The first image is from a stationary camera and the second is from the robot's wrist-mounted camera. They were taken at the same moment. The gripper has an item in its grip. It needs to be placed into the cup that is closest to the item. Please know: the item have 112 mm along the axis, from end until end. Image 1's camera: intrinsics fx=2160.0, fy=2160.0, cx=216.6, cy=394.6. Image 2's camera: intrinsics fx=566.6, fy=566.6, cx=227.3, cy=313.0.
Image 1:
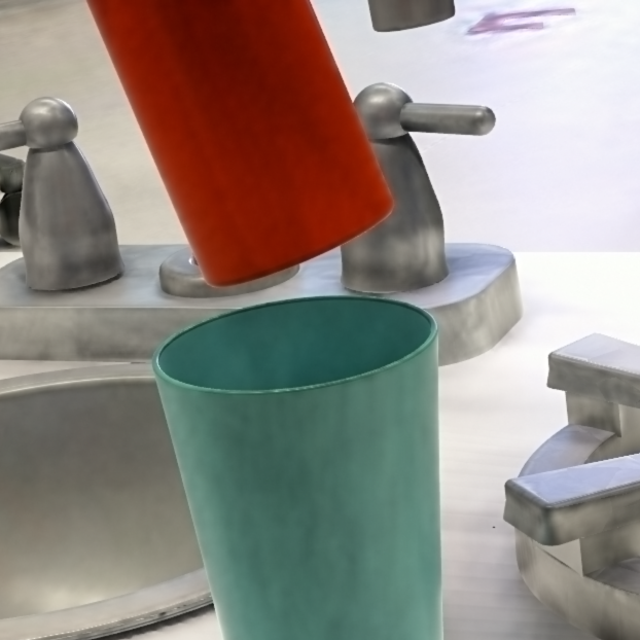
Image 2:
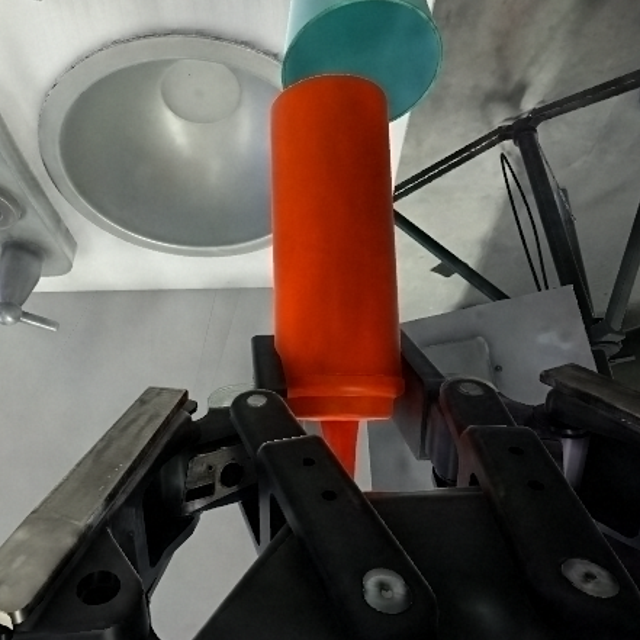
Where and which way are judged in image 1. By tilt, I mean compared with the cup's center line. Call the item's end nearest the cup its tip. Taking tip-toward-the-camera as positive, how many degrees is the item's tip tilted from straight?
7 degrees

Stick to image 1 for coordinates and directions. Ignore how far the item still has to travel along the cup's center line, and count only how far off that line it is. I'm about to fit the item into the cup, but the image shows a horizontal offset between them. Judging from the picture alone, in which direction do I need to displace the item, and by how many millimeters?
Left, 3.5 mm.

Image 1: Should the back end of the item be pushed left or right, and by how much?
Right, 15°

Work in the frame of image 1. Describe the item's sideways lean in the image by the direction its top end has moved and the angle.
Left, 15°

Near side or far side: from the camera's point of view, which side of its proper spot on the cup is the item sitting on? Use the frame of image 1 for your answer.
Far side

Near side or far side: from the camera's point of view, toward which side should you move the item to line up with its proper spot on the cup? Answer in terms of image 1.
Near side

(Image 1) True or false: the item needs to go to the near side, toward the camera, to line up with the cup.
True
